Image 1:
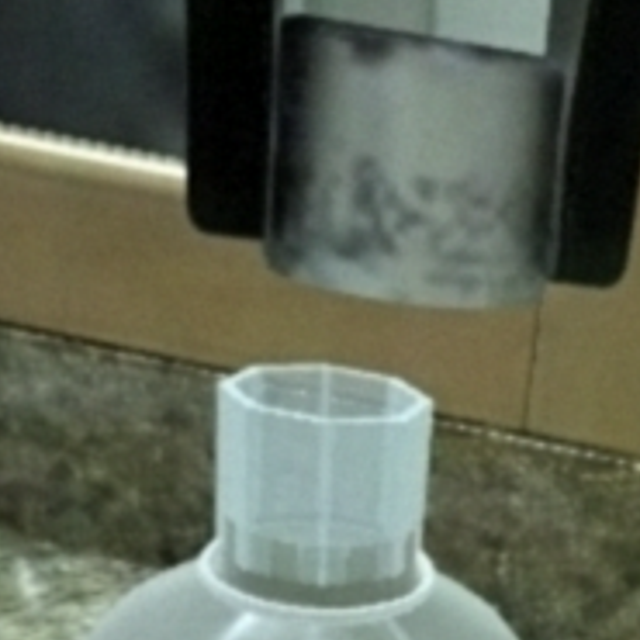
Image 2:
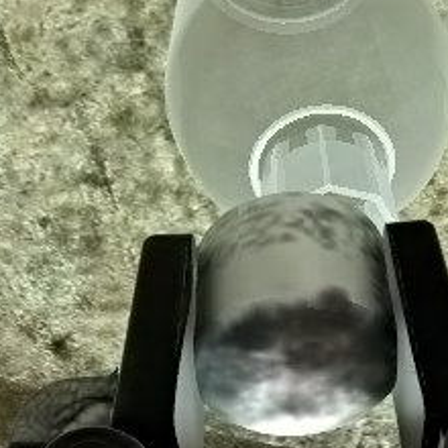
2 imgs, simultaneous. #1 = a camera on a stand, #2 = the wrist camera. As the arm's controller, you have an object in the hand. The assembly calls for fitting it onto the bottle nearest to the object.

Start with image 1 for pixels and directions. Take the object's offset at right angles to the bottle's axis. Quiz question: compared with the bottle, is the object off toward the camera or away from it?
Toward it

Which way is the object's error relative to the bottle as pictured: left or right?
Right

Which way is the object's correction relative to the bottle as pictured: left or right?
Left
